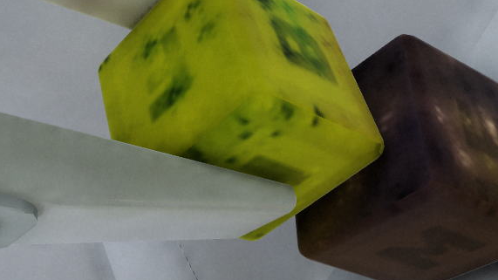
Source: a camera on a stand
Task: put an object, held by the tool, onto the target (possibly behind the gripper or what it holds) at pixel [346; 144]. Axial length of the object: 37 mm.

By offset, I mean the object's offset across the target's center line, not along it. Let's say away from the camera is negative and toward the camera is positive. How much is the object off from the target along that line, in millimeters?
-11.9 mm
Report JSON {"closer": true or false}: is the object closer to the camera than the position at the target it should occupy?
{"closer": false}
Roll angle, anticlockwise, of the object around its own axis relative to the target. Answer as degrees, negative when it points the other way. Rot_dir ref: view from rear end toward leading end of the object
9.6
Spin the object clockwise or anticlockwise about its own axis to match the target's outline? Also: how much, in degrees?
Clockwise, 9.6°
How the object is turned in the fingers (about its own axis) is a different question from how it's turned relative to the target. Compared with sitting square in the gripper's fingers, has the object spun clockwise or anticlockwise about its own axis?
Anticlockwise
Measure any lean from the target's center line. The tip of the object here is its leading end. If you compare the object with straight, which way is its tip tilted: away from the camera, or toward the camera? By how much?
Away from the camera, 11.0 degrees
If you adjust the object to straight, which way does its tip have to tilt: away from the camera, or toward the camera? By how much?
Toward the camera, 11.0 degrees
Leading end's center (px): [292, 132]
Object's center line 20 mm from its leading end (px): [226, 104]
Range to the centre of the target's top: 14.8 cm
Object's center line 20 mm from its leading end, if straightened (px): [216, 100]
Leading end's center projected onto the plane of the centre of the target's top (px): [309, 138]
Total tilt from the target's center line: 11.0°
